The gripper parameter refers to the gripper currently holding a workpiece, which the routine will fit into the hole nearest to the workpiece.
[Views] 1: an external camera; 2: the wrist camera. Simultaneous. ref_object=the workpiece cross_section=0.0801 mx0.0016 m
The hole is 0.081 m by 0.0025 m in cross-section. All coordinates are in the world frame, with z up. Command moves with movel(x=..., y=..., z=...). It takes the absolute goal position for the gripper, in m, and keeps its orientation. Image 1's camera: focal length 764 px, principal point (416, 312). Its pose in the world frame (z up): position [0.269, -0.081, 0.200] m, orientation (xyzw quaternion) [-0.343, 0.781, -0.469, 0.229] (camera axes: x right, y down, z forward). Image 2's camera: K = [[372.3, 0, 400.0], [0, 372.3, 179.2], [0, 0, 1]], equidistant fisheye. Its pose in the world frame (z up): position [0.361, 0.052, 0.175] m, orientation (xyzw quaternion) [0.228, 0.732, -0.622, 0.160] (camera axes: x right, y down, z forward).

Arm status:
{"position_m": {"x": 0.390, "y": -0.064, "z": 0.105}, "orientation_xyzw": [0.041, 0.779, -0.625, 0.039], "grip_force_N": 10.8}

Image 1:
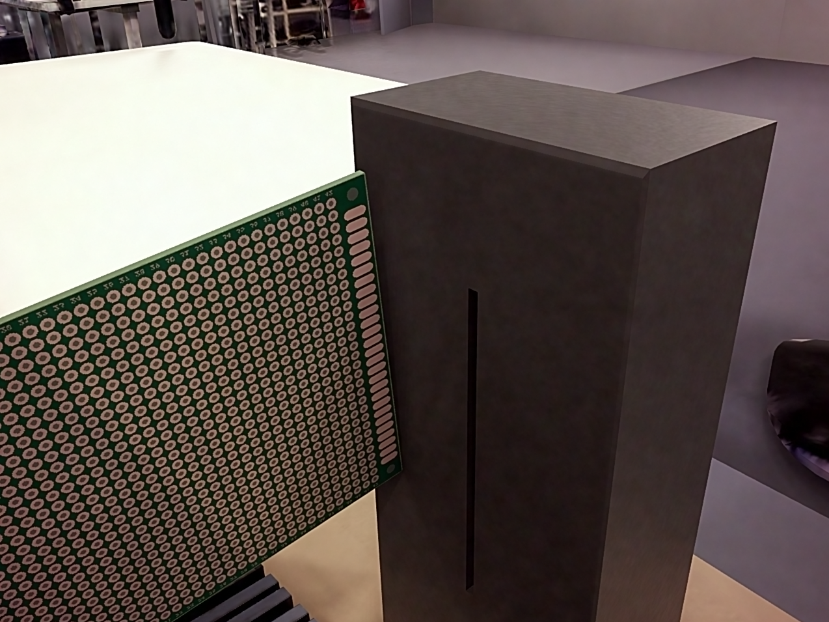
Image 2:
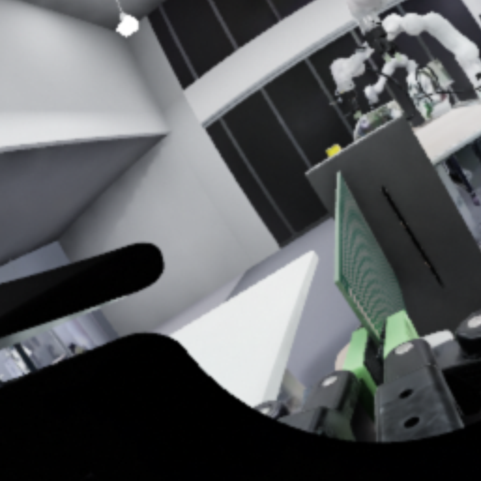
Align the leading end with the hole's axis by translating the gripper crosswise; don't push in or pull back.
movel(x=0.370, y=-0.064, z=0.081)
